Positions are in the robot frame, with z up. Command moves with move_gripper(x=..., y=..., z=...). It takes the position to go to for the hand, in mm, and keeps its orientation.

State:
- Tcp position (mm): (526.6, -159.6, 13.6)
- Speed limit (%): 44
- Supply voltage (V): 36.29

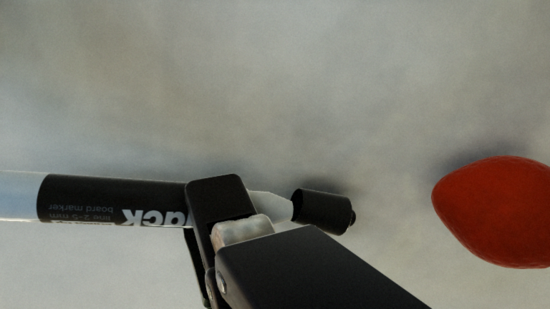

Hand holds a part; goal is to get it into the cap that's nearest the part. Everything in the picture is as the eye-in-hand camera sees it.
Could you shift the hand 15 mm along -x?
move_gripper(x=511.6, y=-159.6, z=13.6)
